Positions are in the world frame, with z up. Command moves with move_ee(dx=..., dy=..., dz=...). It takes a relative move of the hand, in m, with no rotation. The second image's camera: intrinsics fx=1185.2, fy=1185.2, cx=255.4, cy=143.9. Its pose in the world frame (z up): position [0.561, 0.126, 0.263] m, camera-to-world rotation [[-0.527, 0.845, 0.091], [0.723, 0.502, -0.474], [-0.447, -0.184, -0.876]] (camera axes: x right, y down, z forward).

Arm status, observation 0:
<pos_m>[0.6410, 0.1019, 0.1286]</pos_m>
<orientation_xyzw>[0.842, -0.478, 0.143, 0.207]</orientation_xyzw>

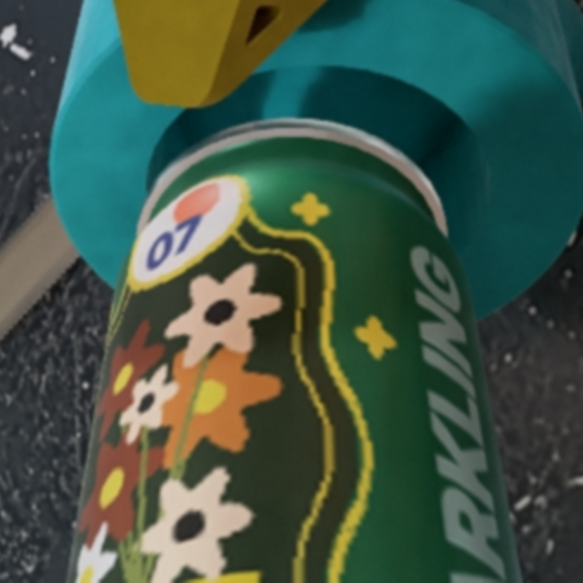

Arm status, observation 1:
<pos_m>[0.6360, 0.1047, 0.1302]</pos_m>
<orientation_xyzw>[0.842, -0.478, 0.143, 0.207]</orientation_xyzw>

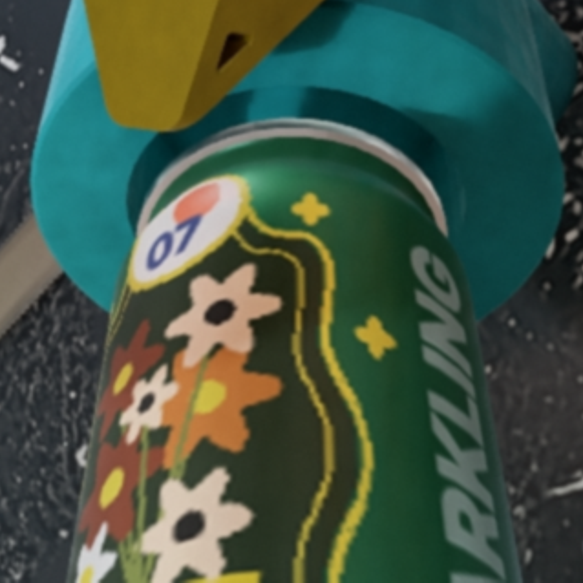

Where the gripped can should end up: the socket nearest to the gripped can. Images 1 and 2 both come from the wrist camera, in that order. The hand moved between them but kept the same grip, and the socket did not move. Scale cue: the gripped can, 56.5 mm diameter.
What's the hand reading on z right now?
0.1302 m
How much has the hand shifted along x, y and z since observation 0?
[-0.0050, 0.0028, 0.0016]
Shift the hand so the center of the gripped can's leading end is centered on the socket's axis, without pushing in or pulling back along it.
move_ee(dx=0.0019, dy=0.0005, dz=-0.0026)
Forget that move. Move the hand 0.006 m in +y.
move_ee(dx=0.0000, dy=0.0060, dz=0.0000)
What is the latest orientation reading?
[0.842, -0.478, 0.143, 0.207]
